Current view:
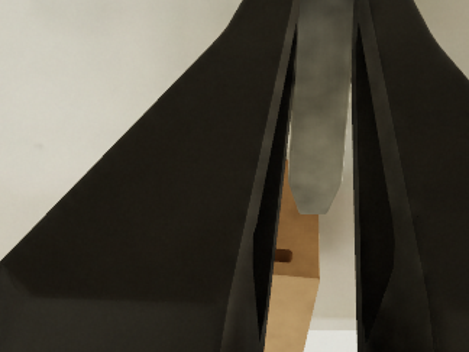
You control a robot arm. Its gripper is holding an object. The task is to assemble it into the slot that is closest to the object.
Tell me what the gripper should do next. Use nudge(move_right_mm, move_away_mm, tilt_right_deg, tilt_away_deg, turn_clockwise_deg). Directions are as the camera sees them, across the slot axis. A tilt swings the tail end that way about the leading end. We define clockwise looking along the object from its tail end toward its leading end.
nudge(-8.9, -0.2, 6, 10, 1)
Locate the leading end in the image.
(313, 210)
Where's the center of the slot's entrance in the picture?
(266, 254)
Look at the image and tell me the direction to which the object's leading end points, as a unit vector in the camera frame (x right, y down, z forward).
[-0.07, 0.79, 0.61]
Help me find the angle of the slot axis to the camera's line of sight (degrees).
44
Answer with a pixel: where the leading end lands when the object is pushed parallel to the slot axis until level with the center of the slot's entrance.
(302, 260)
